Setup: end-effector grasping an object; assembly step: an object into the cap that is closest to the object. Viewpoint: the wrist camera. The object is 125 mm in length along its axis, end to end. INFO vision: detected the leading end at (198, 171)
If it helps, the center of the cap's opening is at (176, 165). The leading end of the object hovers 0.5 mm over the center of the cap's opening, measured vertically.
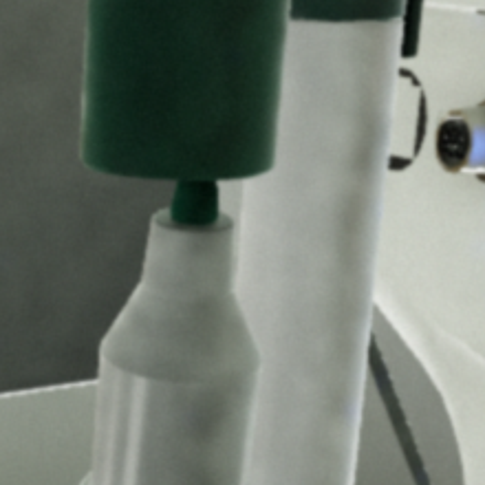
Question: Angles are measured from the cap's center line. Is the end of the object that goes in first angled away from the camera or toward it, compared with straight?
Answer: toward

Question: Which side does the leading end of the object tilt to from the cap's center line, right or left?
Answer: right

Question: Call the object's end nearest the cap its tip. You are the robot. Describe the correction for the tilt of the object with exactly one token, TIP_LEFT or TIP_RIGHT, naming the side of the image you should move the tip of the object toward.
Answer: TIP_LEFT

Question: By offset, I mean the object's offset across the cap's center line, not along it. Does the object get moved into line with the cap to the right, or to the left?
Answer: left

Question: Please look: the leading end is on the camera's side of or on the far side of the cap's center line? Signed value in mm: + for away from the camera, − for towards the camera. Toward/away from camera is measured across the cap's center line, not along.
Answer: 0.3
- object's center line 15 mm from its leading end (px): (183, 340)
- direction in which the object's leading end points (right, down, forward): [0.02, -0.88, -0.47]
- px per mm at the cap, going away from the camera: 1.7
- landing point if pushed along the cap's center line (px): (198, 165)
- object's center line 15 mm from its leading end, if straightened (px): (188, 347)
